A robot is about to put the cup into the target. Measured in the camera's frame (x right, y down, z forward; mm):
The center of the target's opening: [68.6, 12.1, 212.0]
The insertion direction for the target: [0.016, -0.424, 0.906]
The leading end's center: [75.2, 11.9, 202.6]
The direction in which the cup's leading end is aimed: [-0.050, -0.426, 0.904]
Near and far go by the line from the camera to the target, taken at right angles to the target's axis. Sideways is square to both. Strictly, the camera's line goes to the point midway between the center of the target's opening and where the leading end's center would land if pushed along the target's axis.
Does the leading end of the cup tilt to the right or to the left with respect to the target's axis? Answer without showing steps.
left
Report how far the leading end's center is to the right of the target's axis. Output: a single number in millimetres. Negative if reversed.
8.0
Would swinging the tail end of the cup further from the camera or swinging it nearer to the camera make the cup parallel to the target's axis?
nearer
